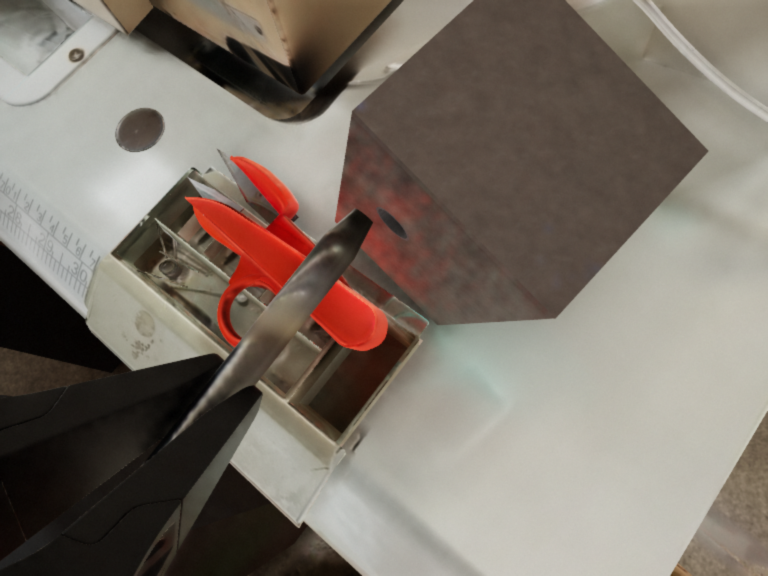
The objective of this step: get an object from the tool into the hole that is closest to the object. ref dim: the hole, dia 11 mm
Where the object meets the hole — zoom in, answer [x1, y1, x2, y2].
[220, 130, 430, 340]
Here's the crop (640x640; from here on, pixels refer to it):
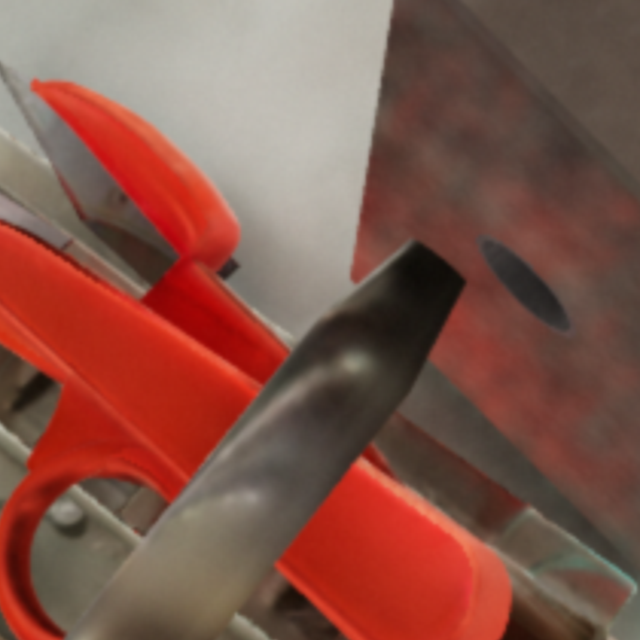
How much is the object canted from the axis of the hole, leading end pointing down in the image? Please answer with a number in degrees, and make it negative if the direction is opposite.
-8
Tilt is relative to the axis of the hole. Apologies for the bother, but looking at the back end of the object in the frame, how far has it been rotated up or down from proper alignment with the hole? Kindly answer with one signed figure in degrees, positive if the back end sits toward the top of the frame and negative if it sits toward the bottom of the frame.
-8°
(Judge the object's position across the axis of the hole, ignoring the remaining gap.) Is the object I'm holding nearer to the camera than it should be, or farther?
It's nearer than it should be.
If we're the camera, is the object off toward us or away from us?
toward us
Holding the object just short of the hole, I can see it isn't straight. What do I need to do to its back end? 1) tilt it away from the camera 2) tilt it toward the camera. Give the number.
2
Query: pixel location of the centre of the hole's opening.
[525, 286]
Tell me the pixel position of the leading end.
[438, 261]
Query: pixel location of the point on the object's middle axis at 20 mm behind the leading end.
[292, 446]
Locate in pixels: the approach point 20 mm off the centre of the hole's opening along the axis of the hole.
[368, 439]
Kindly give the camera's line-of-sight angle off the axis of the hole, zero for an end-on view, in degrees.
75
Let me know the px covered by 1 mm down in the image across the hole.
11.1
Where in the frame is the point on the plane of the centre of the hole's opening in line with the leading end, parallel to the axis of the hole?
[487, 214]
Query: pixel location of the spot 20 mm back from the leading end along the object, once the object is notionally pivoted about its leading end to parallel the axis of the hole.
[268, 424]
